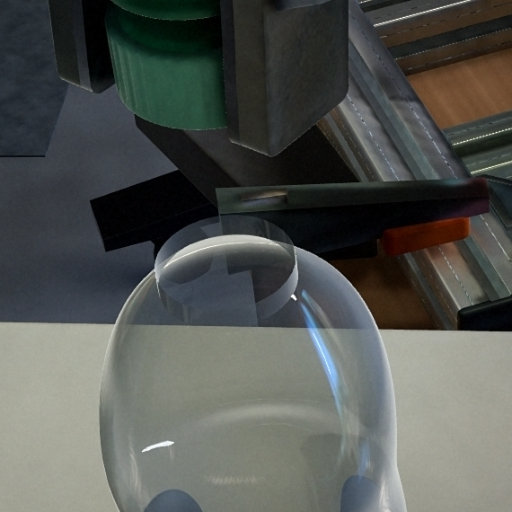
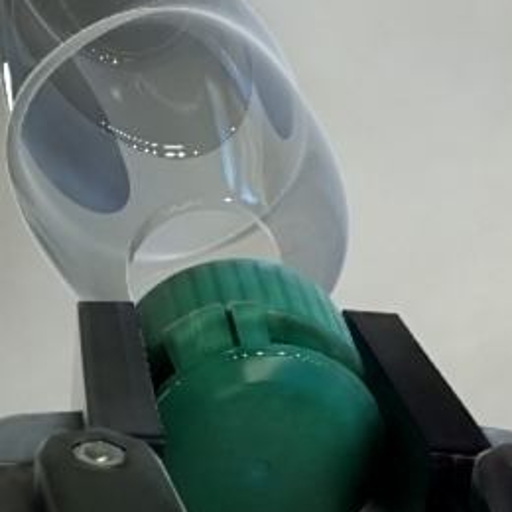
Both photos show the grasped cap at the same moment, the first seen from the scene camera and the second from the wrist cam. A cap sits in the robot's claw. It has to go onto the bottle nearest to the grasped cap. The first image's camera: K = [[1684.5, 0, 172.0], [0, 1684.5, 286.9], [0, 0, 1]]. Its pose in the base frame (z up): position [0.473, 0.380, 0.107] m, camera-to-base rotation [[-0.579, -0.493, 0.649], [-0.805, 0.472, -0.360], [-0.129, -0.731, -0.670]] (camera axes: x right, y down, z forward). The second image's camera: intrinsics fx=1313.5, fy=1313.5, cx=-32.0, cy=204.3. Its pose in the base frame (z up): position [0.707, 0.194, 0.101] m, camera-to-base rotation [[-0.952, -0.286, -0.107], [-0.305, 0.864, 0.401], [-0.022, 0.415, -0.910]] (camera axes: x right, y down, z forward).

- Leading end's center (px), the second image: x=229, y=362
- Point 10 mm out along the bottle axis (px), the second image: x=210, y=297
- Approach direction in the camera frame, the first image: [0.13, 0.73, 0.67]
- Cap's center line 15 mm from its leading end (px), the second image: x=250, y=431
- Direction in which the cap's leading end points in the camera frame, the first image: [0.14, 0.73, 0.67]
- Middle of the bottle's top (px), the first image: x=227, y=280
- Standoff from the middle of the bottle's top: 38 mm
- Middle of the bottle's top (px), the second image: x=201, y=266
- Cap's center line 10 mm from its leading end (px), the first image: x=204, y=15
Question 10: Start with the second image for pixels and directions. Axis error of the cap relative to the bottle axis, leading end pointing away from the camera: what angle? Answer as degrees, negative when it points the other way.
0
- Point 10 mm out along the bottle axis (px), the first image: x=221, y=234
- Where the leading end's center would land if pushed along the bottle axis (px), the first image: x=237, y=254
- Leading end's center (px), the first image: x=212, y=70
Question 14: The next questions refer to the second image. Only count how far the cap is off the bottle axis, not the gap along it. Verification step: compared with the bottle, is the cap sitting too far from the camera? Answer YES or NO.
NO
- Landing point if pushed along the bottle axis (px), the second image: x=190, y=231
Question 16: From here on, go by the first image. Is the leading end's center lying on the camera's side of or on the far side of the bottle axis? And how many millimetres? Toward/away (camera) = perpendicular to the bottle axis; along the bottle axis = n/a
6 mm to the far side
